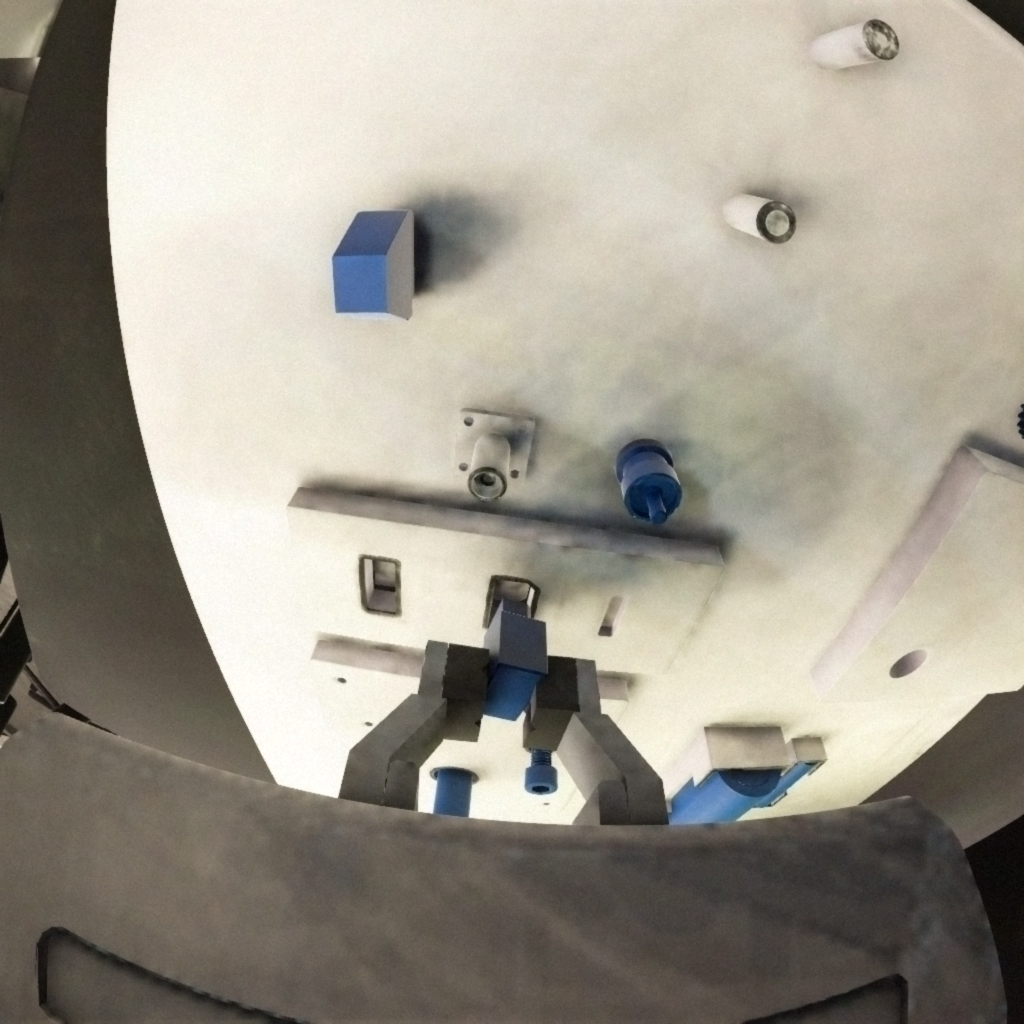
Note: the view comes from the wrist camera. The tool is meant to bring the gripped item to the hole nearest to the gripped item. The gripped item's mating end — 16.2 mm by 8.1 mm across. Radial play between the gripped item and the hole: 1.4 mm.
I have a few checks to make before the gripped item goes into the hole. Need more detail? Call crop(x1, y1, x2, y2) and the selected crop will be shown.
crop(390, 550, 600, 760)
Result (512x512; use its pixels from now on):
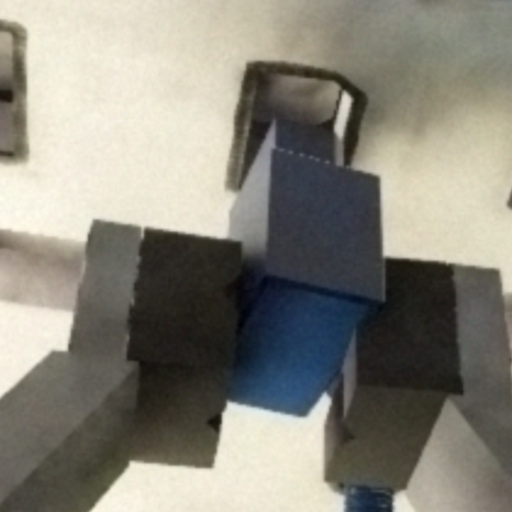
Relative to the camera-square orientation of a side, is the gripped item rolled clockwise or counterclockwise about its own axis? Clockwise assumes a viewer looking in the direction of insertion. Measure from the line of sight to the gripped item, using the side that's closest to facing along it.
Clockwise
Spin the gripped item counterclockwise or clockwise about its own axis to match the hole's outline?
Counterclockwise
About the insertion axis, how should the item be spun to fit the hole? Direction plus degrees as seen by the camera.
CCW 12°
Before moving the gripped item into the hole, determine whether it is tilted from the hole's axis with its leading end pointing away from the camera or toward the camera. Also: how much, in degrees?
3° away
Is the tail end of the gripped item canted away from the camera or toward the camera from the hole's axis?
Toward
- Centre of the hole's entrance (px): [294, 139]
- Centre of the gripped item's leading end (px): [287, 174]
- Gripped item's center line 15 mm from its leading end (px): [283, 280]
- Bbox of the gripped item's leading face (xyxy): [229, 115, 348, 229]
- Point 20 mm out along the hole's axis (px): [285, 281]
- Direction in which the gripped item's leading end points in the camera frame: [0.02, -0.56, 0.83]
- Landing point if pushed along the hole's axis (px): [289, 135]
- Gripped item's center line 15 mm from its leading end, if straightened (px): [279, 284]
